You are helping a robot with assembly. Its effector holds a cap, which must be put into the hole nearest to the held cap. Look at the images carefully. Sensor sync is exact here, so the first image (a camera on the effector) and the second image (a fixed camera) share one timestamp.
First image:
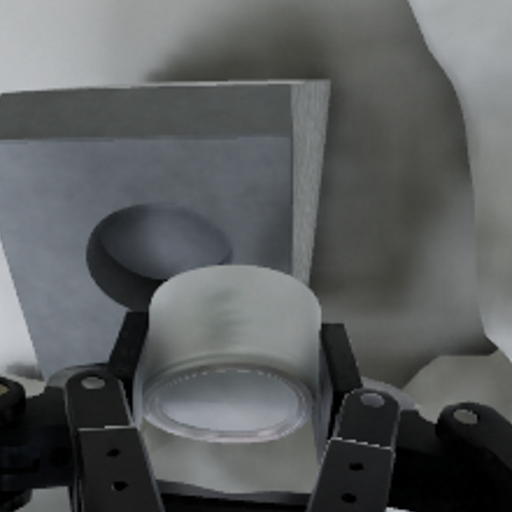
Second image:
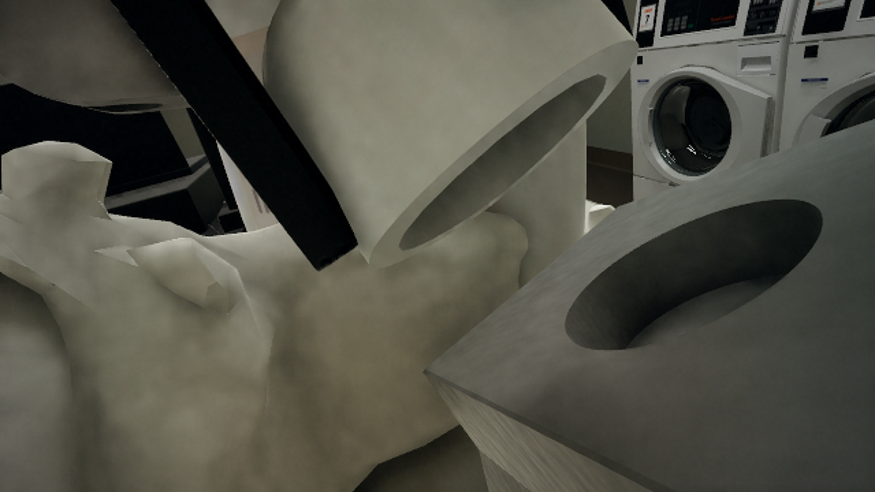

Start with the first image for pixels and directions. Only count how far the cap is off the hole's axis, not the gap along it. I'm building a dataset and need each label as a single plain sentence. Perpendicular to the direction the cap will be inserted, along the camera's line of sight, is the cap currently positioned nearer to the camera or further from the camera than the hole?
It is positioned nearer to the camera.
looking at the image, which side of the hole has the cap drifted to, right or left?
right
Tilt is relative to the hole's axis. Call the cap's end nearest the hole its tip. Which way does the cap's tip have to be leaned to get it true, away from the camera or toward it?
Away
